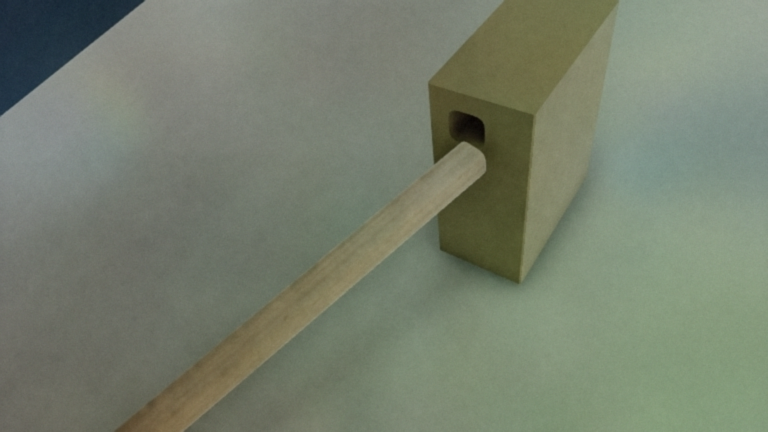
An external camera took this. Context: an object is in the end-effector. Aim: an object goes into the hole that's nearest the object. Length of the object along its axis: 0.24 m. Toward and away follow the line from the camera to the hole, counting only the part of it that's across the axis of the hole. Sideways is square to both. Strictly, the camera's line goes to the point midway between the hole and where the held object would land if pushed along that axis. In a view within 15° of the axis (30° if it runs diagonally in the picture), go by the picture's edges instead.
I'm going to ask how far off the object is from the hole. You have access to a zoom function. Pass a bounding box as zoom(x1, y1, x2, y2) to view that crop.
zoom(400, 60, 570, 230)
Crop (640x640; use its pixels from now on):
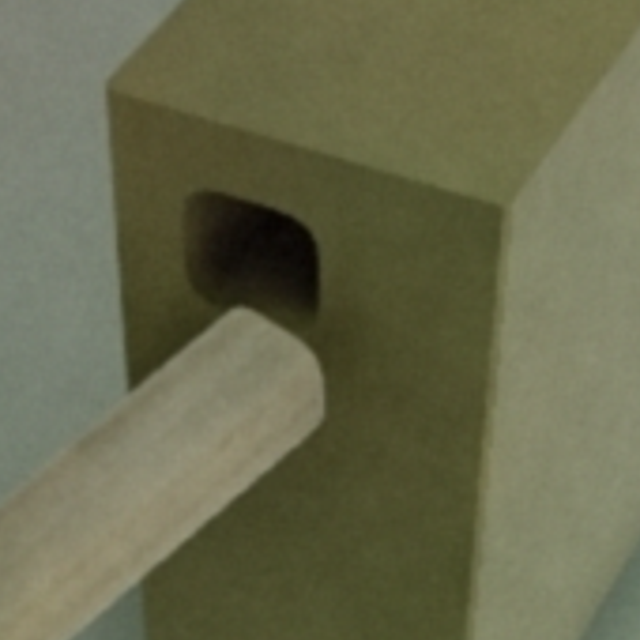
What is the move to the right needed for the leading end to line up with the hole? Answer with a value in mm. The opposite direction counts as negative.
-5.5
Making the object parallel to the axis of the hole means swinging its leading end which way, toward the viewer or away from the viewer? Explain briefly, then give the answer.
If it were straight, the object would be seen about 50° from end-on
It's seen about 64° from end-on
Its back end leans 64 - 50 = 14° away from the viewer, so its leading end points toward the viewer
=> Away
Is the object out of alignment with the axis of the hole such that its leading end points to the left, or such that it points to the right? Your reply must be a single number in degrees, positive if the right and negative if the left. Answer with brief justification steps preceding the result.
Leading end at (282, 362)
20 mm back along its center line: (49, 558)
If it were straight, that would be at (117, 573)
The difference has a component of 62.4 px to the left
At about 17.06 px/mm, that's 62.4 / 17.06 = 3.7 mm
Its back end leans asin(3.7 / 20) = 11° that way, so its leading end points to the right
=> +11
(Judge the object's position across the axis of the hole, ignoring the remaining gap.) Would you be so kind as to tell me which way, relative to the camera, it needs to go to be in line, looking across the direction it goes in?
Toward the camera
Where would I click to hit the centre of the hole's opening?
(250, 261)
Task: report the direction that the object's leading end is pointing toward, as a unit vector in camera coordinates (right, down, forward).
[0.74, -0.61, 0.28]
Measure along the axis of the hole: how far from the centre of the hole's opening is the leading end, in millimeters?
3.6 mm
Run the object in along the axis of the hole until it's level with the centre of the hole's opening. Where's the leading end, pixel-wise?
(309, 327)
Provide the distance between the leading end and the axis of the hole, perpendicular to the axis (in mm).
5.6 mm
